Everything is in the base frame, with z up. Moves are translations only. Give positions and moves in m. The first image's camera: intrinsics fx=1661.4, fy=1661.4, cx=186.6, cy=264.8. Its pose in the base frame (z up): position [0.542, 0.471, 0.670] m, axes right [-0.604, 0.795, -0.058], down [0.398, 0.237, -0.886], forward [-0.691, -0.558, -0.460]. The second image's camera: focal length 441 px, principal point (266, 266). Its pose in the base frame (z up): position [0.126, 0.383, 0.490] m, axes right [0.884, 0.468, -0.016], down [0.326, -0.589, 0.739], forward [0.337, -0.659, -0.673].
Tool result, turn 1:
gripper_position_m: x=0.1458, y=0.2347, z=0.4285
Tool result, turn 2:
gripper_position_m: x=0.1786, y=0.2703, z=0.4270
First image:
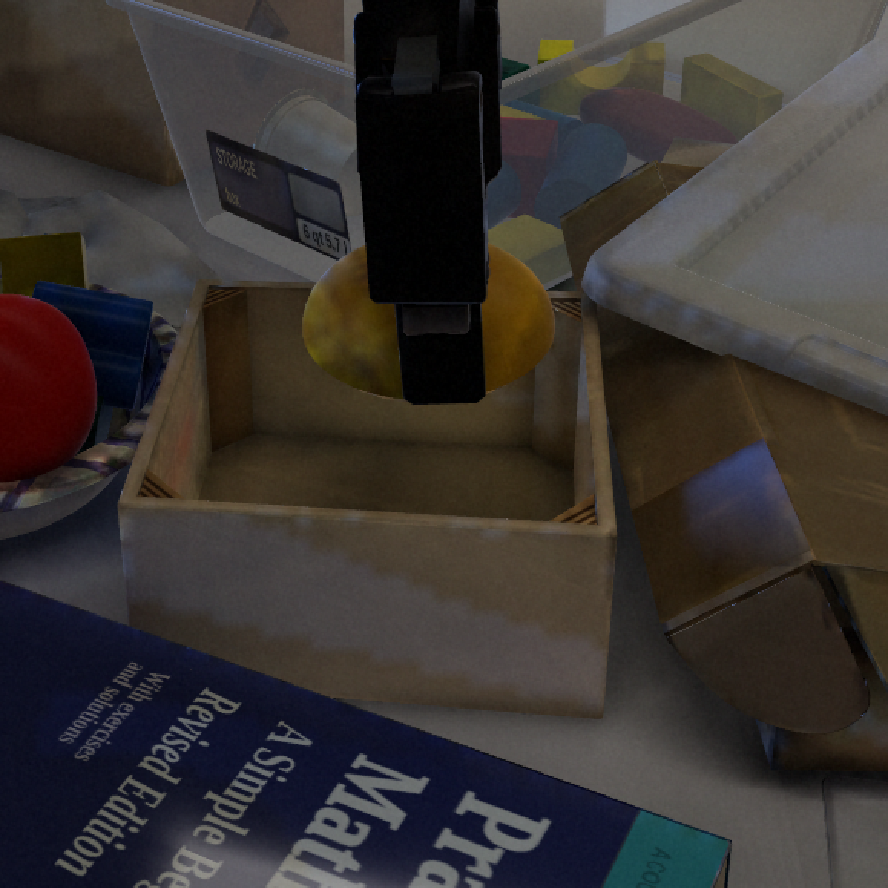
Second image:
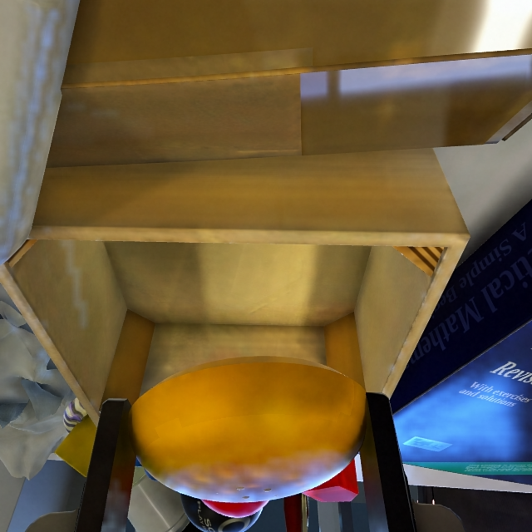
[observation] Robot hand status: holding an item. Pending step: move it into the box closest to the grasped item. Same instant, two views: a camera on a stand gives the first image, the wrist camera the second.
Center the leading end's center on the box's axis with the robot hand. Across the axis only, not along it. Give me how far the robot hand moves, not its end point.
x=-0.0013, y=-0.0175, z=0.0000
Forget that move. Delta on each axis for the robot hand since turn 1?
x=0.0328, y=0.0356, z=-0.0015
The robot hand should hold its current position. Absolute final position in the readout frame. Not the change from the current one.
x=0.1786, y=0.2703, z=0.4270
